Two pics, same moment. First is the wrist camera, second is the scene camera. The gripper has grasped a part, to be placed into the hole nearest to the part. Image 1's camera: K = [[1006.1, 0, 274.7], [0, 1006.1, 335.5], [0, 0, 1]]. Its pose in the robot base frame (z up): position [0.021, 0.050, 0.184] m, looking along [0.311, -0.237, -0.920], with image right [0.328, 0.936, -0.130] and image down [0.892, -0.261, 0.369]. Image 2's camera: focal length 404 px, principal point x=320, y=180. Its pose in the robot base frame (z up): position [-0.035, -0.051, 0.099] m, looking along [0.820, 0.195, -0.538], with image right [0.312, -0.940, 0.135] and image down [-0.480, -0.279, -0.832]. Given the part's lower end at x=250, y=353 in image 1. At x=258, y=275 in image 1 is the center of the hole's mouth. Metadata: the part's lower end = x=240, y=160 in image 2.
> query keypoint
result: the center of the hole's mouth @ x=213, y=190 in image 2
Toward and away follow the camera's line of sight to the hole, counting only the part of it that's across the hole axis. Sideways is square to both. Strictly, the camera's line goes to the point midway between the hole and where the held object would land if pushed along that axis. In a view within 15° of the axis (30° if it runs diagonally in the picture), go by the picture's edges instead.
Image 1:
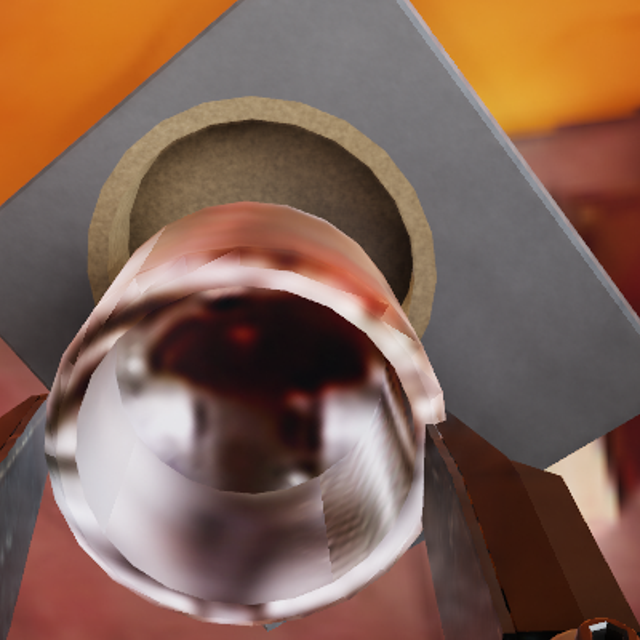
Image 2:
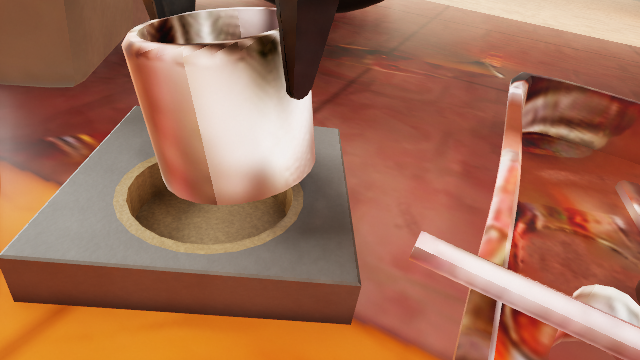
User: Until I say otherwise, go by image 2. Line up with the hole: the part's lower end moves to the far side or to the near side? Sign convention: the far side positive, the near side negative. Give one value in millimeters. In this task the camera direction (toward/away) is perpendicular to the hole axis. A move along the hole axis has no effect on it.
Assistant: -7.8
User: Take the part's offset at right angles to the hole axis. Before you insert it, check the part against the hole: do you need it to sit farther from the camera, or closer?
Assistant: Closer
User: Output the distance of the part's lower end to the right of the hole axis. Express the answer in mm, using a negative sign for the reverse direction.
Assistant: 9.0
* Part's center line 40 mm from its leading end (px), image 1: x=249, y=436
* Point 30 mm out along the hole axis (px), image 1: x=228, y=338
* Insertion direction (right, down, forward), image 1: [0.13, -0.37, 0.92]
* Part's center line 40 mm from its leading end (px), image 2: x=219, y=44
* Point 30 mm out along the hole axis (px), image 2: x=213, y=108
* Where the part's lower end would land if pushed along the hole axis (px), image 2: x=240, y=177
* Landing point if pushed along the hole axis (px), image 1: x=257, y=337
